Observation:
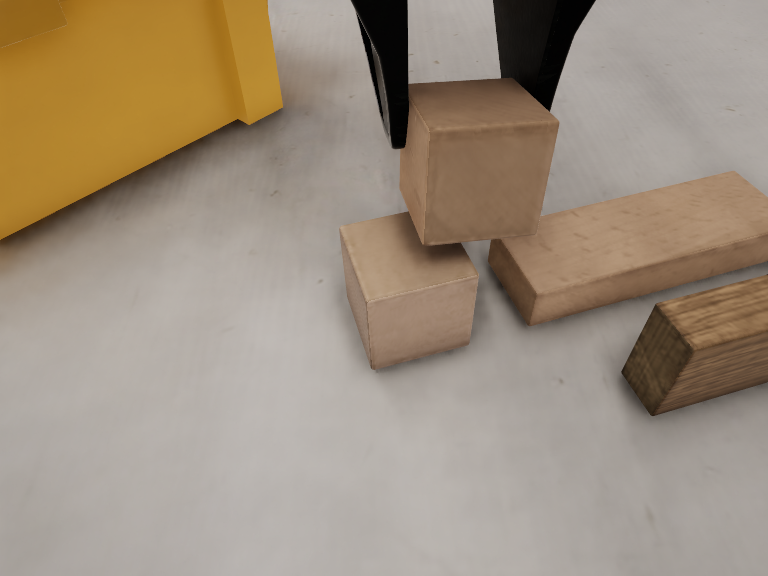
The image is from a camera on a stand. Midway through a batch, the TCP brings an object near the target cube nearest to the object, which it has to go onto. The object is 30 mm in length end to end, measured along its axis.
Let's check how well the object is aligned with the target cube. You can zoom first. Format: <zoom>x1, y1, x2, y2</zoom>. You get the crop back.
<zoom>280, 0, 730, 450</zoom>
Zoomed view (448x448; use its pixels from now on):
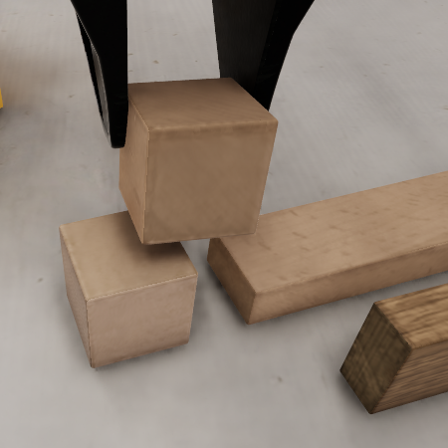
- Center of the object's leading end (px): [183, 210]
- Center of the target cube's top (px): [125, 247]
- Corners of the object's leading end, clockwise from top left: [118, 188], [217, 180], [256, 235], [141, 246]
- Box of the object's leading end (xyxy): [118, 180, 256, 246]
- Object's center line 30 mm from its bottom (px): [194, 100]
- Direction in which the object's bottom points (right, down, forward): [0.00, 0.78, 0.62]
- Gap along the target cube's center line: 4.7 mm
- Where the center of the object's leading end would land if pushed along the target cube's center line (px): [181, 223]
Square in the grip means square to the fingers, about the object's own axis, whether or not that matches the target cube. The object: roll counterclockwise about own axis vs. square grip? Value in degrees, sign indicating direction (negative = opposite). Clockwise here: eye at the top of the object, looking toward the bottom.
-1
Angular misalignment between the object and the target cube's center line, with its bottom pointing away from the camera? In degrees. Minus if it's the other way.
-9
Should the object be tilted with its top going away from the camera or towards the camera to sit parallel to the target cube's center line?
Towards
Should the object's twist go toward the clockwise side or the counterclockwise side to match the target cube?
counterclockwise
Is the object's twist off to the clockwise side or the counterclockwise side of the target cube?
clockwise
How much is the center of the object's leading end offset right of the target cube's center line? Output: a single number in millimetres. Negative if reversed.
14.9
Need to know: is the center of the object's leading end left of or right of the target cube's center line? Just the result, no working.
Right
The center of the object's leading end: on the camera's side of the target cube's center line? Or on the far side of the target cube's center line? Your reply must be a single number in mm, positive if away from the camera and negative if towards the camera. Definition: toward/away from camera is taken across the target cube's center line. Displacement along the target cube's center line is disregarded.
10.3
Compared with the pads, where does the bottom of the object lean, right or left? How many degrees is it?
Left, 4 degrees
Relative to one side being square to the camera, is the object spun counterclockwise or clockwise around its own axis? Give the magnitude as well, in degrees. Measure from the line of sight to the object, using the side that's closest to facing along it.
Counterclockwise, 20 degrees
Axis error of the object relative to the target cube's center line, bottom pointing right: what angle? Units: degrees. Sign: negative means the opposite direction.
-1
